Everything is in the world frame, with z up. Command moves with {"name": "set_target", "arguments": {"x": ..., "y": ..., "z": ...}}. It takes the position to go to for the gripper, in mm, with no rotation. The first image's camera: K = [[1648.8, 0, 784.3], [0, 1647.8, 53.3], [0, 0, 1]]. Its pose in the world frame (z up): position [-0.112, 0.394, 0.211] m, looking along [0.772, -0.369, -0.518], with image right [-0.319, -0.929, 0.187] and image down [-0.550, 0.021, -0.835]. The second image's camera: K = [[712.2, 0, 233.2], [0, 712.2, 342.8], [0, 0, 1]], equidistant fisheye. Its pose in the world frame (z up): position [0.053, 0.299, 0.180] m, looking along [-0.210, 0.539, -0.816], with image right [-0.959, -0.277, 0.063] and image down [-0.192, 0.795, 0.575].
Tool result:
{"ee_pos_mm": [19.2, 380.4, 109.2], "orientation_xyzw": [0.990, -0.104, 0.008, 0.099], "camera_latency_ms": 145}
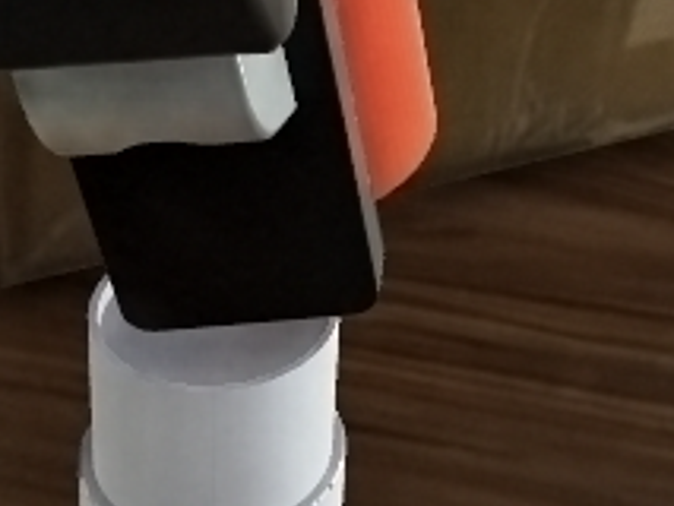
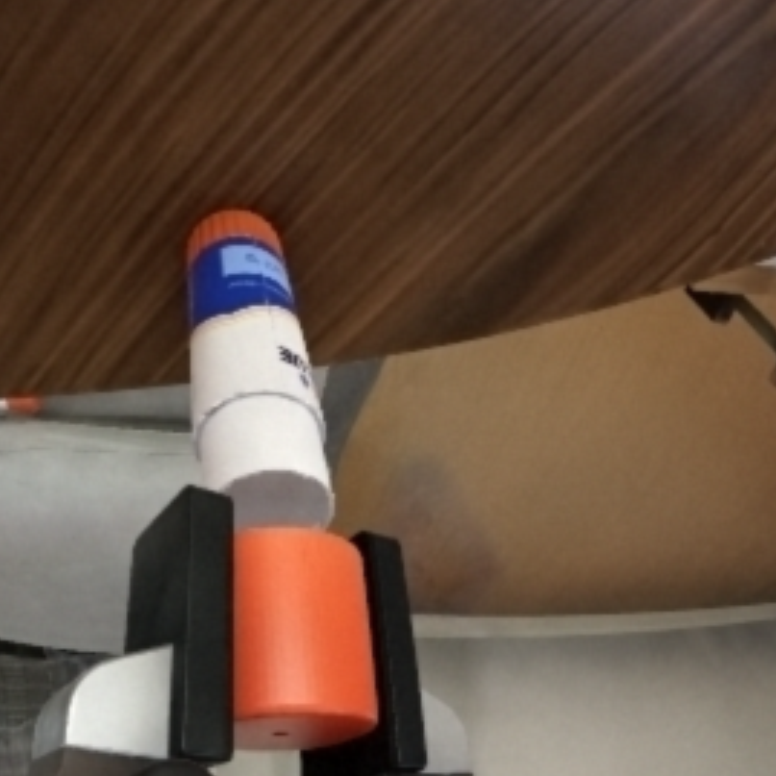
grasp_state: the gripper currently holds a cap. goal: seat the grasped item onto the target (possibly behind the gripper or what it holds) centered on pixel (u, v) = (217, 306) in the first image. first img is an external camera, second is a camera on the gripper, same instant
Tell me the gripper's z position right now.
109.2 mm
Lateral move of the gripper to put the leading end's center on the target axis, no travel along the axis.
{"name": "set_target", "arguments": {"x": 15.7, "y": 387.2, "z": 109.2}}
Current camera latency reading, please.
145 ms
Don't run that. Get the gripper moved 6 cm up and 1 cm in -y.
{"name": "set_target", "arguments": {"x": 19.2, "y": 370.4, "z": 169.2}}
